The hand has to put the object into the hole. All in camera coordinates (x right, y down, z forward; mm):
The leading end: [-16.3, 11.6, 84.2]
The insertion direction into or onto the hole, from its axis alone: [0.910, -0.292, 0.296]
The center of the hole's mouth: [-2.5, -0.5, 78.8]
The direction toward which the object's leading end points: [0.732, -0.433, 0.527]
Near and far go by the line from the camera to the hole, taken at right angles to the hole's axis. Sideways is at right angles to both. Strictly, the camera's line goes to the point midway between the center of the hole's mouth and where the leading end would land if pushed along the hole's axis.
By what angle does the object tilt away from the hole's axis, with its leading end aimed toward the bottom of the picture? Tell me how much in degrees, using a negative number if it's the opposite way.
-11.3
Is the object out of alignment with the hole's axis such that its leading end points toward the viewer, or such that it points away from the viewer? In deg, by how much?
away, 14.9°
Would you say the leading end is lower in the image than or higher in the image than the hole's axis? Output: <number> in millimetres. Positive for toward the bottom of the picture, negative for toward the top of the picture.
7.0
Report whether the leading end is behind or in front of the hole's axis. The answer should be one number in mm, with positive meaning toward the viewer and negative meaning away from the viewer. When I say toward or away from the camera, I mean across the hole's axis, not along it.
-10.4
